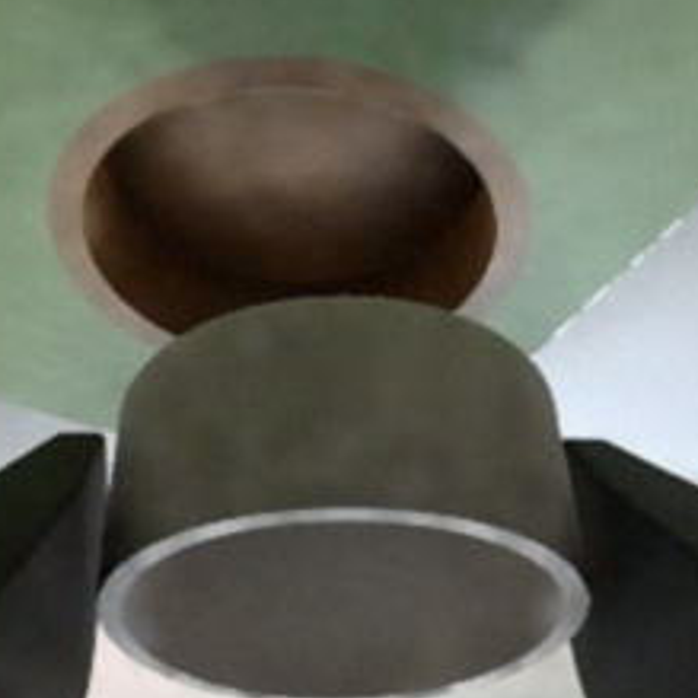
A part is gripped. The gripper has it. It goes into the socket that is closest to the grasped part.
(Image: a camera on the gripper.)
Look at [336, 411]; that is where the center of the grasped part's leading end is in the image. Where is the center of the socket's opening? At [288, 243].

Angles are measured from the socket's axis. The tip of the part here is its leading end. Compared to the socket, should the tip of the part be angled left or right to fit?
Right.
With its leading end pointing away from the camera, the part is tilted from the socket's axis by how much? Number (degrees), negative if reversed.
-1
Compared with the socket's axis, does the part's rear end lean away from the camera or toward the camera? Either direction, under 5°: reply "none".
none
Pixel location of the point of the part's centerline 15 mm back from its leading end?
[339, 571]
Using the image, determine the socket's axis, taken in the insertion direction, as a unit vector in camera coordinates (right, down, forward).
[0.08, -0.77, 0.63]
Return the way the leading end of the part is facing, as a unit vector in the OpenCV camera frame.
[0.02, -0.78, 0.62]
